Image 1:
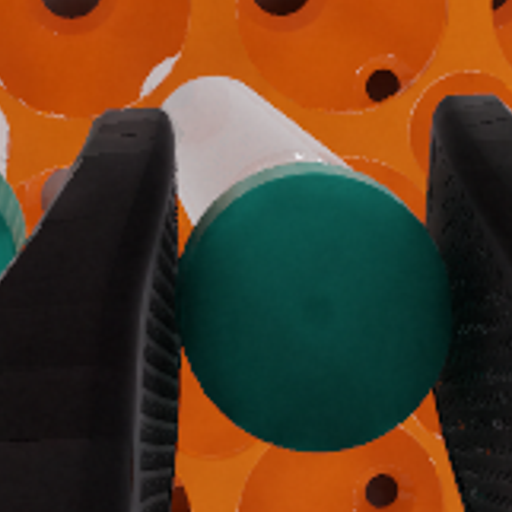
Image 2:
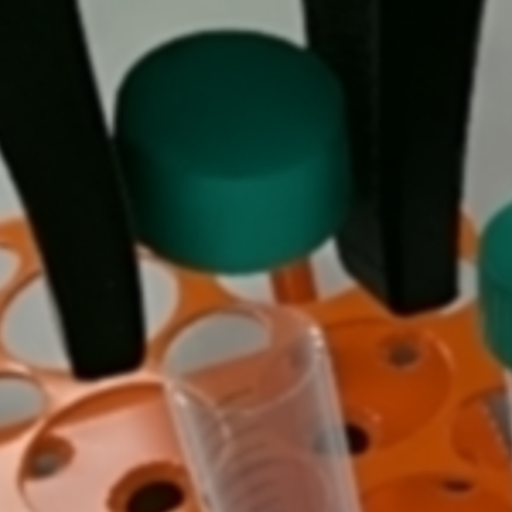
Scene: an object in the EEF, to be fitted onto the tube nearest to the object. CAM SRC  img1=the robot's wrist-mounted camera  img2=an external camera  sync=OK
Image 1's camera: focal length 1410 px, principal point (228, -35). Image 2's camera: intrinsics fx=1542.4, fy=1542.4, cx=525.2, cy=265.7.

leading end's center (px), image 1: (308, 297)
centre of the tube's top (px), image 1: (297, 236)
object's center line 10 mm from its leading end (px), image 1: (316, 310)
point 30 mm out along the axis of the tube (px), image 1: (372, 334)
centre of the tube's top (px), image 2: (243, 357)
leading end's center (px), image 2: (233, 190)
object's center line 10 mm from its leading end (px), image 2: (231, 110)
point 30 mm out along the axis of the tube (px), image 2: (179, 109)
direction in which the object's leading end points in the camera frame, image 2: [-0.12, 0.66, 0.74]
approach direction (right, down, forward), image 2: [0.07, 0.76, 0.65]
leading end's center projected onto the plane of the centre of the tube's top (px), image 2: (271, 349)
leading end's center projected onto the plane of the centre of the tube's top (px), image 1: (267, 237)
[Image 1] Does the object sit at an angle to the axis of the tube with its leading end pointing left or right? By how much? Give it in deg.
7.7° right
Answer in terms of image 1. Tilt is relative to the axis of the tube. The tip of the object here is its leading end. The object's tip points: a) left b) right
b
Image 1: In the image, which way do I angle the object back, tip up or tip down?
Tip up
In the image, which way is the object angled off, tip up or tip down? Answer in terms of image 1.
Tip down
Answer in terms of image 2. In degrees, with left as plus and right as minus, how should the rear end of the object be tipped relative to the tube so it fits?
+8.3°
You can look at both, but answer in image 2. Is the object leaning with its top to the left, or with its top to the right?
Top to the right
